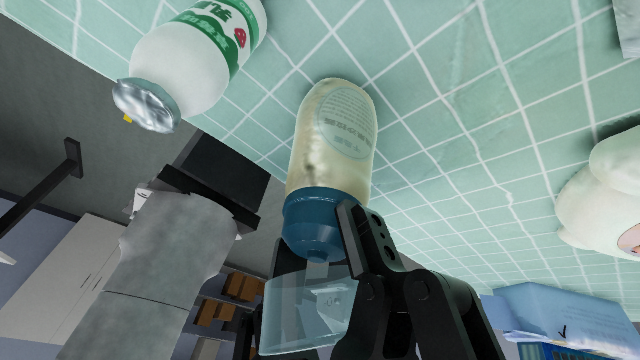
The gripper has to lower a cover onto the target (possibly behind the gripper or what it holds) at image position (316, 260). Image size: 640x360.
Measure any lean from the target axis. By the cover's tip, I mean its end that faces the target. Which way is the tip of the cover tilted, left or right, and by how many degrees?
Left, 18.2 degrees

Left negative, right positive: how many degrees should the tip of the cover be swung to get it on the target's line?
18.2°

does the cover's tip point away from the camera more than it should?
no
